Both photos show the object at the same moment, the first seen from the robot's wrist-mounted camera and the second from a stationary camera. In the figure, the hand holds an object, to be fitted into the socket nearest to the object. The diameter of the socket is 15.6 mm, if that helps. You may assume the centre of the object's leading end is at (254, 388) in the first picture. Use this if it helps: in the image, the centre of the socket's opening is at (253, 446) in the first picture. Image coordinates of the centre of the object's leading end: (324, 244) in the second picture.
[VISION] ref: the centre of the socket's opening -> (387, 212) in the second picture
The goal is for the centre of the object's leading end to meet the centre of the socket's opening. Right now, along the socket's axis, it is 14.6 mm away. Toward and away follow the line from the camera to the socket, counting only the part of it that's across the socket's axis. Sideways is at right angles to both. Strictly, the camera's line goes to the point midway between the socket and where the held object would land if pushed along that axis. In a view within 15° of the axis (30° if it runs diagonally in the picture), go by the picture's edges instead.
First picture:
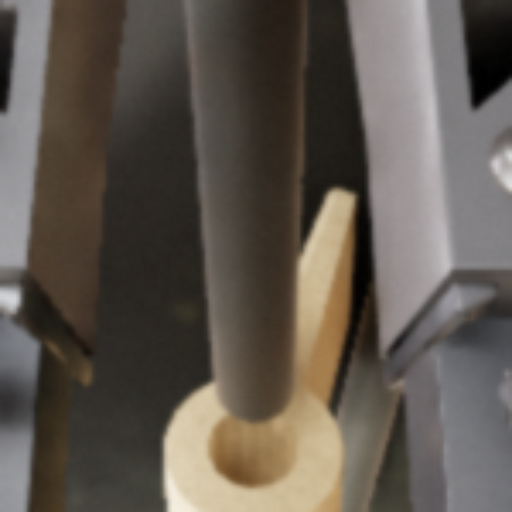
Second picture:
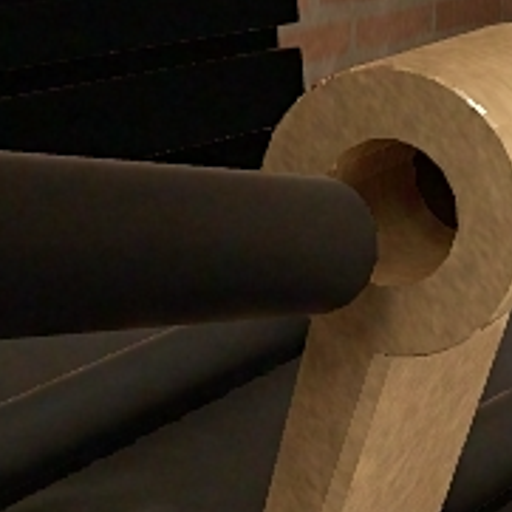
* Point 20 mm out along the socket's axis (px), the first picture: (253, 368)
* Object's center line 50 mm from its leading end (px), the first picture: (250, 213)
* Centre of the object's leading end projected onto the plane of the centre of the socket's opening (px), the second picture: (385, 214)
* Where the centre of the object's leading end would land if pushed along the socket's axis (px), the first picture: (255, 445)
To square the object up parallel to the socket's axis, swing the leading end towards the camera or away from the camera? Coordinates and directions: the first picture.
Towards
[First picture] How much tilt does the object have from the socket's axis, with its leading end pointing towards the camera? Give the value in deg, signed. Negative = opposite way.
-12.3
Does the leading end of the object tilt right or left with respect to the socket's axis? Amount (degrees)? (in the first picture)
Right, 0.5 degrees
